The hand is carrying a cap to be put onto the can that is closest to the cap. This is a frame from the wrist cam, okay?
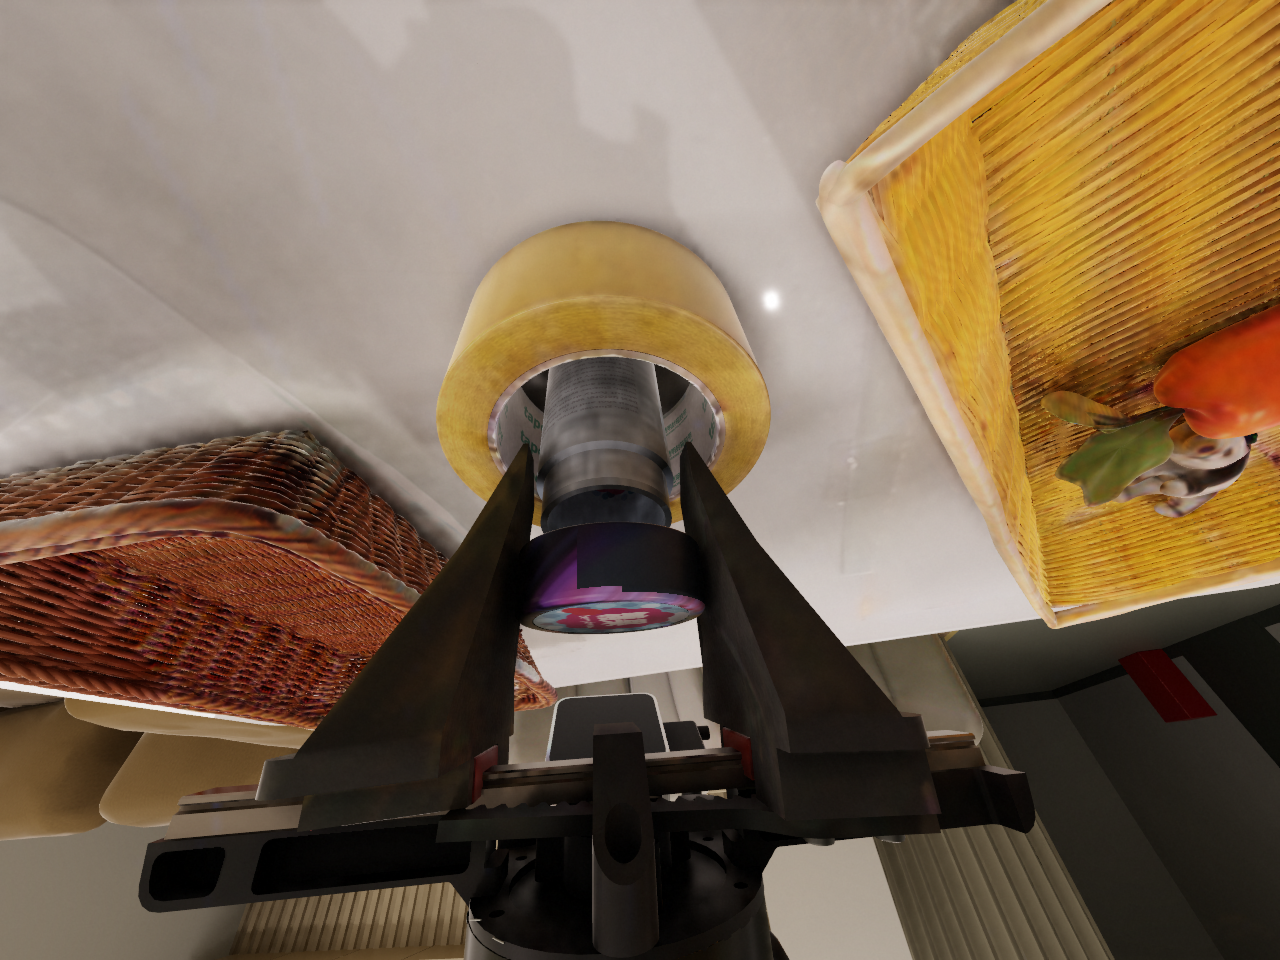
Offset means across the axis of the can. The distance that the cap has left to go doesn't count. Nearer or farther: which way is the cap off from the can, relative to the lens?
Nearer
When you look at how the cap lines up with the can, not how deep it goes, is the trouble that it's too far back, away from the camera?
No
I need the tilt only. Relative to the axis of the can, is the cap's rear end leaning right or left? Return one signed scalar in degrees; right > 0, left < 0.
0
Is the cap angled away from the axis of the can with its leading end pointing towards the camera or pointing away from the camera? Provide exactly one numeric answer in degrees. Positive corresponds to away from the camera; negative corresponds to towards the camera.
-10
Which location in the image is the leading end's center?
[610, 555]
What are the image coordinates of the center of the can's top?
[607, 524]
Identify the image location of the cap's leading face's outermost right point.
[697, 552]
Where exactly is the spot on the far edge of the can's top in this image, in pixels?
[608, 556]
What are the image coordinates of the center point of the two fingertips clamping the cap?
[608, 447]
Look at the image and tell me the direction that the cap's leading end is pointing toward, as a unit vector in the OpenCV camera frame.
[-0.06, -0.87, 0.48]
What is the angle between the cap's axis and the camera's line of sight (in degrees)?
71
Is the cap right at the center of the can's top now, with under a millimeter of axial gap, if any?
No
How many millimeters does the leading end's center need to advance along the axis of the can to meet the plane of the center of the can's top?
13 mm
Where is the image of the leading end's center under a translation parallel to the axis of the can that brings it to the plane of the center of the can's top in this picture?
[609, 518]
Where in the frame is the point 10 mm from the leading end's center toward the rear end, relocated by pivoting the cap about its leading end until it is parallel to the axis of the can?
[611, 589]
